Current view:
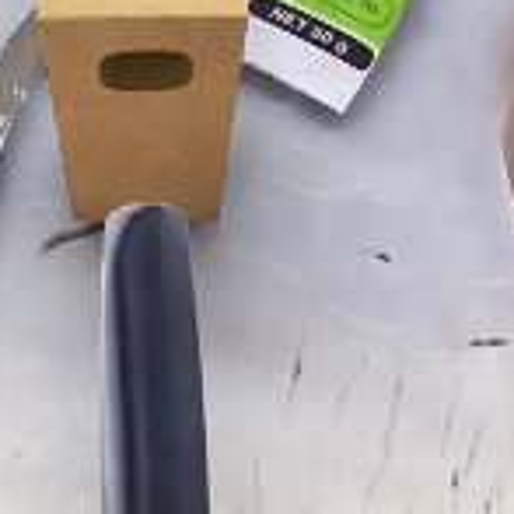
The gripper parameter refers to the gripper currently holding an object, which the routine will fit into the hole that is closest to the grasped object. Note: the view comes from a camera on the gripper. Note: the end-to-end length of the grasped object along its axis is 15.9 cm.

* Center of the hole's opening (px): (145, 71)
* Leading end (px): (145, 208)
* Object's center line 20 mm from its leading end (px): (149, 332)
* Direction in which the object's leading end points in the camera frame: [-0.03, -0.87, 0.49]
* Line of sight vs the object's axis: 61°
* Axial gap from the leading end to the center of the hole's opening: 25 mm
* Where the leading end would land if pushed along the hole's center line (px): (144, 78)
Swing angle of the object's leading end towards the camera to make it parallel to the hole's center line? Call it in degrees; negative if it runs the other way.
1
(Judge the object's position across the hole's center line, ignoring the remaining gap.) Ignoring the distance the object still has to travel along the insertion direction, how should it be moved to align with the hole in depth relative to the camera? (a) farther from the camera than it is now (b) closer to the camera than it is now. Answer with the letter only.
b
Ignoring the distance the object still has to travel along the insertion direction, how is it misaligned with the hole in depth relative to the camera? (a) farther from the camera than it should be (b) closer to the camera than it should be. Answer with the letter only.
a
